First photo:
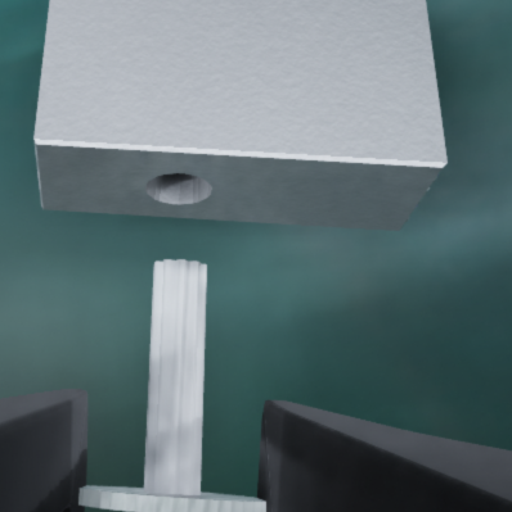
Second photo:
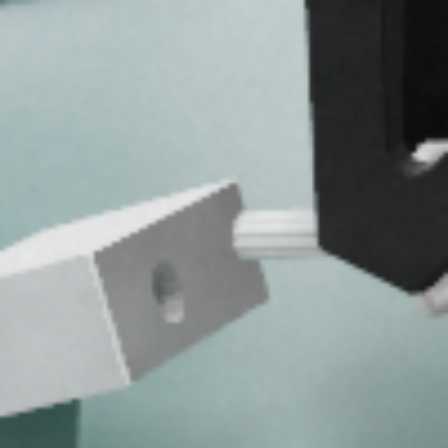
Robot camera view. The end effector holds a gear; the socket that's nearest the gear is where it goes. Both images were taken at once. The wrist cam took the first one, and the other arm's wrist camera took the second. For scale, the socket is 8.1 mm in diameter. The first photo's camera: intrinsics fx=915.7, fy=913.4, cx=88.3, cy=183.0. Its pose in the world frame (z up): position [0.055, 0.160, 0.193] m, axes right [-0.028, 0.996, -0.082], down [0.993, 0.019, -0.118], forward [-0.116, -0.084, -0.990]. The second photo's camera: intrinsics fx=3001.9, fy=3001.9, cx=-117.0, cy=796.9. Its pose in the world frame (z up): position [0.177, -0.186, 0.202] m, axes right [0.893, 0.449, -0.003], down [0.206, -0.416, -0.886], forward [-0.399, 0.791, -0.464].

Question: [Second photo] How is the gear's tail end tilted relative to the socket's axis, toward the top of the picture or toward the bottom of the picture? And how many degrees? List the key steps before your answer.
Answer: Leading end at (242, 235)
10 mm back along its center line: (317, 233)
If it were straight, that would be at (314, 217)
The difference has a component of 16.7 px toward the bottom of the picture
At about 8.16 px/mm, that's 16.7 / 8.16 = 2.0 mm
Its tail end leans asin(2.0 / 10) = 12° that way, so its leading end points toward the top of the picture
Answer: down, 12 degrees
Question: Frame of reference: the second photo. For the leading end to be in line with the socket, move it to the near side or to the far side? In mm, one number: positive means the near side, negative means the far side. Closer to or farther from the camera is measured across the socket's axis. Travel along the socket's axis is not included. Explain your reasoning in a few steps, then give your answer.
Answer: The second photo: leading end at (242, 235), socket at (168, 292)
The first photo: leading end at (180, 264), socket at (178, 189)
Let g be the gap along the axis, d the offset away from the second photo's camera, and s the offset downward in the second photo
s ≈ -4.5 mm
In the second photo it looks 10.6 mm out along the axis: 0.9 g + 0.44 d = 10.6
In the first photo it looks 0.4 mm across the axis (right is positive): 0.98 d - 0.18 s = 0.4
Solving: g = 12.0 mm, d = -0.4 mm
Answer: -0.4
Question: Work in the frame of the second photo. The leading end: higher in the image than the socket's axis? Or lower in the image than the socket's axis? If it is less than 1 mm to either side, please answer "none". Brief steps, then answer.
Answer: Leading end at (242, 235), socket at (168, 292)
Gap along the axis ≈ 12.0 mm
Pushed straight in, it lands at (159, 257)
Its miss has a component of 35.5 px toward the top of the picture
Scale that way ≈ 7.89 px/mm
Offset = 35.5 / 7.89 = 4.5 mm
Answer: higher
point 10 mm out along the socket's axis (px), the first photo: (176, 264)
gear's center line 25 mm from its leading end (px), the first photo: (171, 498)
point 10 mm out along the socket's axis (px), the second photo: (237, 274)
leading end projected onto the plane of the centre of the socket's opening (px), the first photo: (182, 171)
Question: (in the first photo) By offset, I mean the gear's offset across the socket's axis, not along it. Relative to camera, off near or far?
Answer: Near
